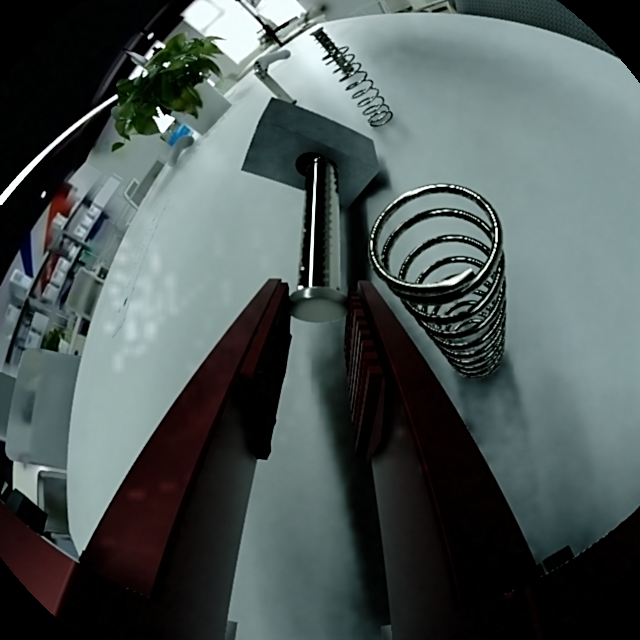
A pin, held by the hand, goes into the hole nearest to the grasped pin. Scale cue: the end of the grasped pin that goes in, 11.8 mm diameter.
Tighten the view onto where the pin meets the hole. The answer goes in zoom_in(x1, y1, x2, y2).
zoom_in(270, 140, 400, 270)
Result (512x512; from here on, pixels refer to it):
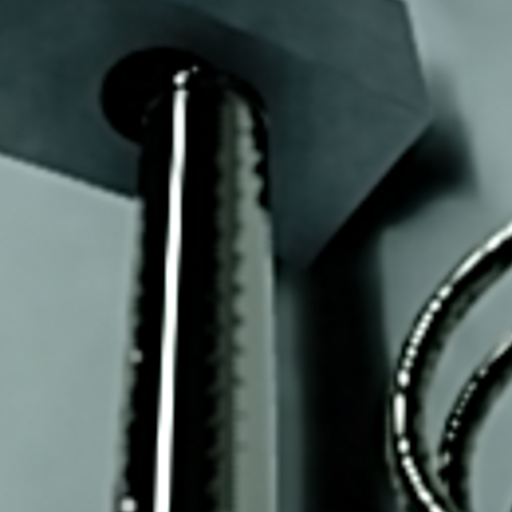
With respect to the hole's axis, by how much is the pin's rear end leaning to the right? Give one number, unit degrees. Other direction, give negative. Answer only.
1
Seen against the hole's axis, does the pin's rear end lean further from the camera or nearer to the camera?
Further
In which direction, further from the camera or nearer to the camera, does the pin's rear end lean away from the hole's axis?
Further
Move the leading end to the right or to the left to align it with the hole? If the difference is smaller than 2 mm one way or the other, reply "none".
Left
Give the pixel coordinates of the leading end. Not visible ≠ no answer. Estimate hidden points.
(205, 115)
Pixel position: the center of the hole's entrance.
(163, 99)
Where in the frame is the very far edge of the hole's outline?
(160, 148)
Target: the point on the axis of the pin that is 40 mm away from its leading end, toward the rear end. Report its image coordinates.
(195, 438)
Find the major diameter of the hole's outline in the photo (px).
126 px
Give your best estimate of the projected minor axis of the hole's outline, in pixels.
99 px
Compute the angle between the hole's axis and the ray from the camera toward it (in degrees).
34 degrees
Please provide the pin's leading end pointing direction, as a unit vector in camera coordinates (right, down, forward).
[0.02, -0.93, 0.37]
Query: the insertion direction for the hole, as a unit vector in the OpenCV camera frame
[0.03, -0.91, 0.41]
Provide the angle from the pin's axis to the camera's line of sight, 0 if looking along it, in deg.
37 degrees
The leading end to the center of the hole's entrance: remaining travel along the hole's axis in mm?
2.5 mm
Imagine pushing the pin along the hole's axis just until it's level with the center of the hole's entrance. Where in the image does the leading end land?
(205, 101)
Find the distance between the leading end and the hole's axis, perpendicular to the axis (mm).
4.2 mm
